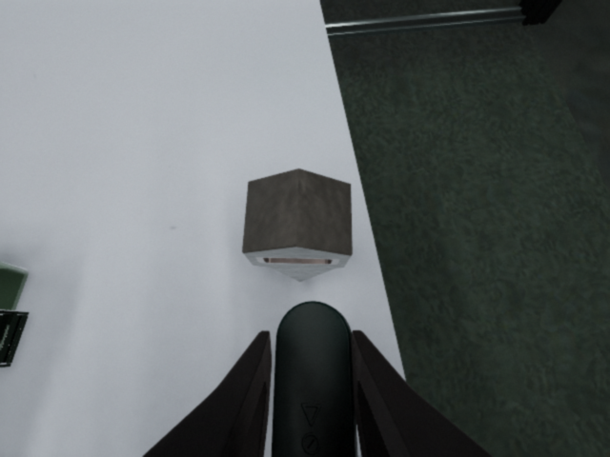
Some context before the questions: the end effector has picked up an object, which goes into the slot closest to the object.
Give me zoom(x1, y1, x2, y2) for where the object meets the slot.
zoom(170, 137, 490, 457)
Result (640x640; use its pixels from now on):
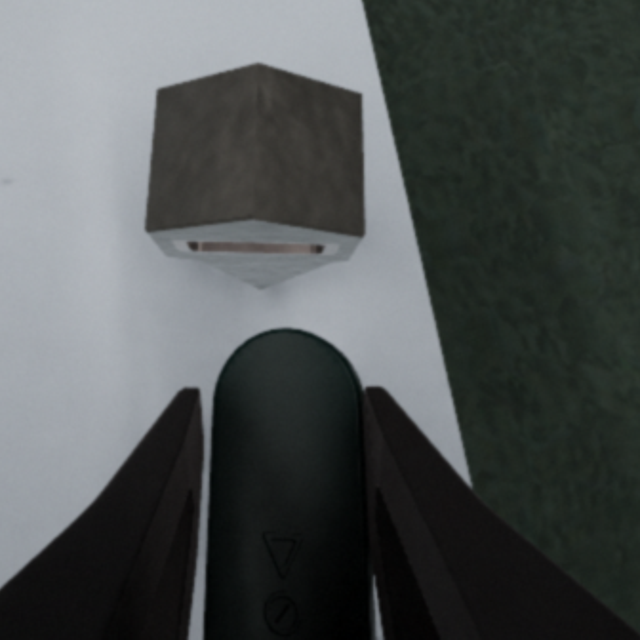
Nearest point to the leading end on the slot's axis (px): (253, 331)
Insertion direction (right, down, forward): [0.02, -0.95, 0.30]
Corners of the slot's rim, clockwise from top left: (185, 240), (325, 244), (321, 254), (191, 251)
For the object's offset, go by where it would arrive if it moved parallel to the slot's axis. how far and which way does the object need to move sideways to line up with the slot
6.6 mm left
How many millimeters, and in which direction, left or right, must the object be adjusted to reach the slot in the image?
6.6 mm, left
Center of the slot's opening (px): (256, 247)
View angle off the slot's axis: 78.3°
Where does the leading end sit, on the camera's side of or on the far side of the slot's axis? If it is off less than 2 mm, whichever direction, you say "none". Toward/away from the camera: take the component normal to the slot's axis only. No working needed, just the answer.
Camera's side
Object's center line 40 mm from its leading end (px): (288, 586)
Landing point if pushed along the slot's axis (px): (290, 243)
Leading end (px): (289, 330)
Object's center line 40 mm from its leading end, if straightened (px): (285, 584)
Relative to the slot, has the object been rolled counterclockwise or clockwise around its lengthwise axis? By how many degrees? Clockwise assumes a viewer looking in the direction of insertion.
Counterclockwise, 15.2°
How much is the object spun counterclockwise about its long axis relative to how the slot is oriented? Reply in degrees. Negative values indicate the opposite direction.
15.2
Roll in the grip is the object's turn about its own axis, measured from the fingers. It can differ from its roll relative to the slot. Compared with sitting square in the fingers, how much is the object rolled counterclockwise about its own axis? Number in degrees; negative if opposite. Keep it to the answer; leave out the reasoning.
14.8
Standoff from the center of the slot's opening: 16.1 mm
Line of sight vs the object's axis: 83.9°
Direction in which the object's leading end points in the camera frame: [0.01, -0.94, 0.33]
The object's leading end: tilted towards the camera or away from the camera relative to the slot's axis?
Away
